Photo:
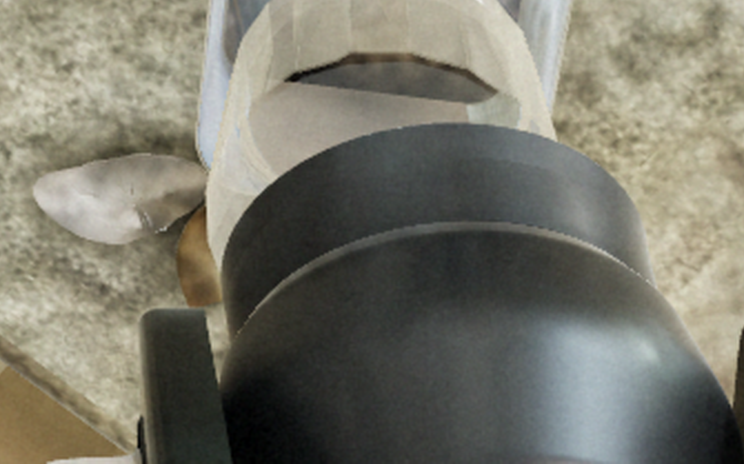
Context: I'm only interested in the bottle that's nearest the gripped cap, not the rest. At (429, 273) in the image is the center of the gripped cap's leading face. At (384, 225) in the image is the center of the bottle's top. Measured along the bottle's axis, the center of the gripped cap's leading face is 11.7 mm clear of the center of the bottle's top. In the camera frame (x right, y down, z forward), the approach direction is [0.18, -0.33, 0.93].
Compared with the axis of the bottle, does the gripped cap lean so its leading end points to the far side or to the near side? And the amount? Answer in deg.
20° to the near side
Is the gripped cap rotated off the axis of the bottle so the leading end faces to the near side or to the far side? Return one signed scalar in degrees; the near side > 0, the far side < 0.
20
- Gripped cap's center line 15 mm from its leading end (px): (448, 379)
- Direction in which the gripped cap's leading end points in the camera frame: [0.05, -0.63, 0.77]
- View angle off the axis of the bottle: 27°
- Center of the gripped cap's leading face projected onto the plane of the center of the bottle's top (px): (425, 226)
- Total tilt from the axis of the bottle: 21°
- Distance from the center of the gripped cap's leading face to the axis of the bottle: 5 mm
